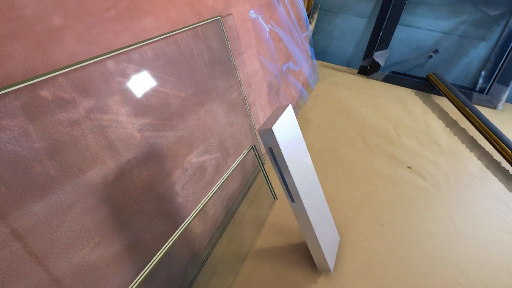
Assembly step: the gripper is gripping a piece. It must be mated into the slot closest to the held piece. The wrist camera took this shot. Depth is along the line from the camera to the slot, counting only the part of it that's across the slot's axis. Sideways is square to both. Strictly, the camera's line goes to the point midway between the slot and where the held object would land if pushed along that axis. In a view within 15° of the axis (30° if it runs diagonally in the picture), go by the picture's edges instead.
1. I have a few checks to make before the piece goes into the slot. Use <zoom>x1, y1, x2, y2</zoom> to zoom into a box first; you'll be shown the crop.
<zoom>120, 28, 380, 288</zoom>
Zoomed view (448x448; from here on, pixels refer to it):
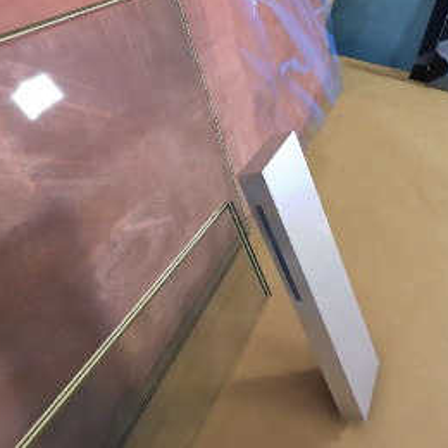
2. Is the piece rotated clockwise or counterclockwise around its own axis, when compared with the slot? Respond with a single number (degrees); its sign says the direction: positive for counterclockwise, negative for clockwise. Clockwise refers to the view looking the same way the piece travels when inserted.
0
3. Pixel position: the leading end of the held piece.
(251, 248)
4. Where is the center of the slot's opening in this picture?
(279, 255)
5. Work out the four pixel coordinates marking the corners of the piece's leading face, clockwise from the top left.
(227, 200), (231, 199), (272, 293), (268, 293)
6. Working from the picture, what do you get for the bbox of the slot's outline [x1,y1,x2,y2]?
[254, 205, 301, 300]
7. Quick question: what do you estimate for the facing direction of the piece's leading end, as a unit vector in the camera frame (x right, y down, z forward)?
[0.41, -0.51, 0.75]
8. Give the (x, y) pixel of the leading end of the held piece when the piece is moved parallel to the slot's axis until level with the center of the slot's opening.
(254, 243)
